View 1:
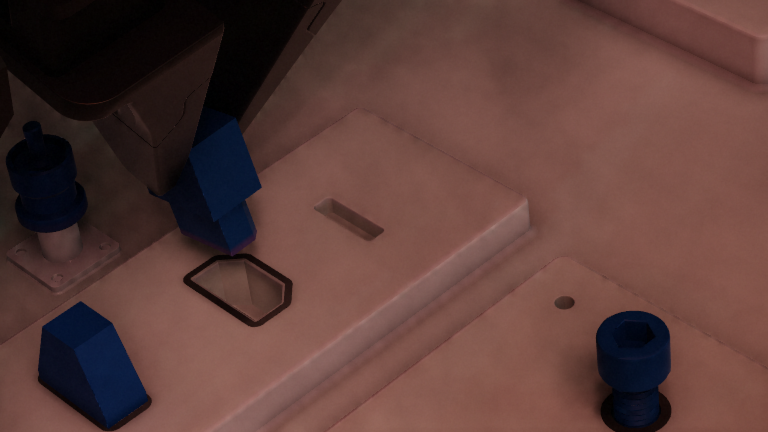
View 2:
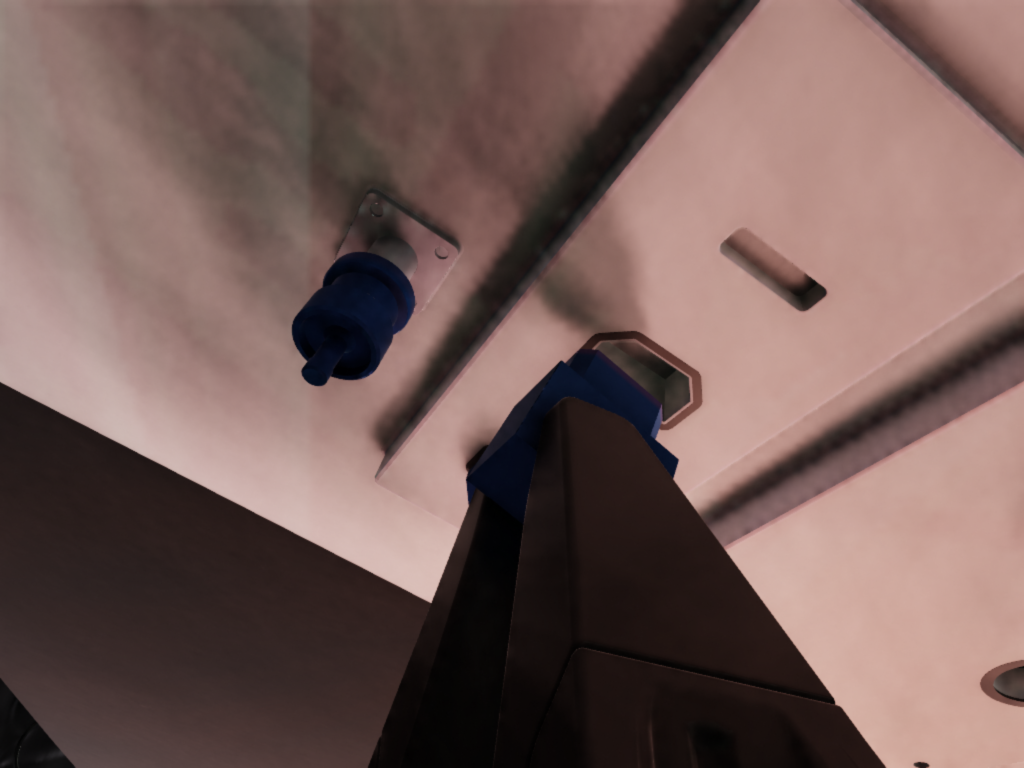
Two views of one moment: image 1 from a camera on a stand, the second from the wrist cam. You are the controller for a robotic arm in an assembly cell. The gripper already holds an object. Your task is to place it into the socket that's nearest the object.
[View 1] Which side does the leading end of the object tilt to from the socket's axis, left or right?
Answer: right

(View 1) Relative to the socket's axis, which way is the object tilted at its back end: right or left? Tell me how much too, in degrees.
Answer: 8.8 degrees left

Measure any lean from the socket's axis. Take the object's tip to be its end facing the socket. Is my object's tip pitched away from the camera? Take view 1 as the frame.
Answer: No.

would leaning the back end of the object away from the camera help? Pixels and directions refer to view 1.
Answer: no

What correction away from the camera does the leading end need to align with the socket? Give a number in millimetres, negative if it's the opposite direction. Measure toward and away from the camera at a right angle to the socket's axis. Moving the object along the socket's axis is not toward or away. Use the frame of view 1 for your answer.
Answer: -5.6

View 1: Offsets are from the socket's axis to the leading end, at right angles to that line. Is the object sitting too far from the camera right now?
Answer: Yes

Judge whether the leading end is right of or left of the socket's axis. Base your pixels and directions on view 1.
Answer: left

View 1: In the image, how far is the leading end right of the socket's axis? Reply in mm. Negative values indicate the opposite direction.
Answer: -2.2

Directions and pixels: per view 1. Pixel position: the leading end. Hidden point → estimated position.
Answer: (222, 233)

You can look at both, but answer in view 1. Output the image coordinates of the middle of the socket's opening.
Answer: (243, 285)

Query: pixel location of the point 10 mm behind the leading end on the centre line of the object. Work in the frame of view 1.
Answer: (205, 191)

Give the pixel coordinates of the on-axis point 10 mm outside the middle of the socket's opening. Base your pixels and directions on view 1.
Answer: (236, 246)

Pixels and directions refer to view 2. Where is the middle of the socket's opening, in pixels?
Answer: (641, 378)

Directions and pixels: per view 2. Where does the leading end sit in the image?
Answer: (613, 391)

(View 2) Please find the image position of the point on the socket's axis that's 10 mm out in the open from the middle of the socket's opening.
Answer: (637, 419)

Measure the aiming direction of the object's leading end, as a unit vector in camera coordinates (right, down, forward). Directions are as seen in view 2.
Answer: [0.39, -0.55, 0.74]

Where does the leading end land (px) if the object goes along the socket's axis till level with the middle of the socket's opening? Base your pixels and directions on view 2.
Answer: (618, 354)

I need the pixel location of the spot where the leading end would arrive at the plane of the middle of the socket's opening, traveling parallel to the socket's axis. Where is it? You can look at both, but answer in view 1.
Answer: (228, 269)
